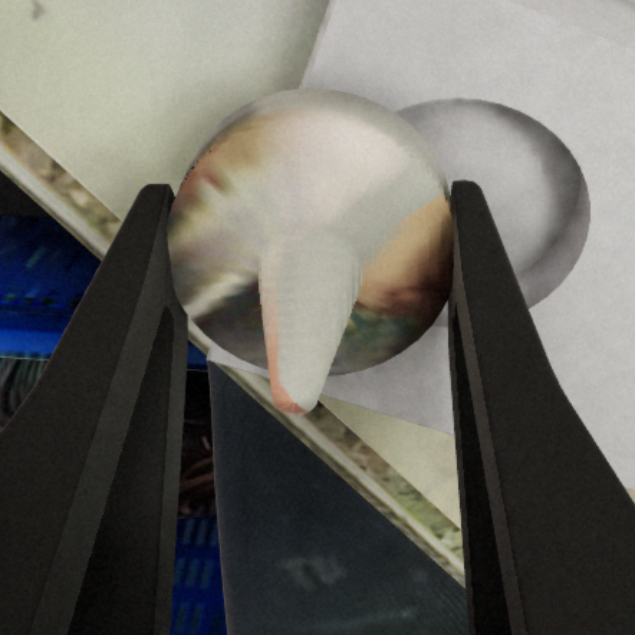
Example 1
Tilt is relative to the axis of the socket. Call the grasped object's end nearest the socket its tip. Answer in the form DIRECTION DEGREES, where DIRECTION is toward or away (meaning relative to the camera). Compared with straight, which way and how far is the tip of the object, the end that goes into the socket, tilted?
away 4
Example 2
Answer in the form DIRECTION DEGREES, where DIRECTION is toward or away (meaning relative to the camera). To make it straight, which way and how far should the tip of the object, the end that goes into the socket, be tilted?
toward 4
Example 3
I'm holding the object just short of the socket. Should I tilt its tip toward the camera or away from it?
Toward the camera.
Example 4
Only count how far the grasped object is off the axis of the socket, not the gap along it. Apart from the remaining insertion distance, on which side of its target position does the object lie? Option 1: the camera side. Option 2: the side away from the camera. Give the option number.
1
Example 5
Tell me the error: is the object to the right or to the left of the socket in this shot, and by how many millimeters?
To the left, 19.6 millimeters
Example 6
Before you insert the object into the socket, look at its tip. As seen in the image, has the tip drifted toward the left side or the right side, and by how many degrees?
The left side, 3 degrees
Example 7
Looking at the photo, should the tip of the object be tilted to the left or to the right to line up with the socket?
To the right.
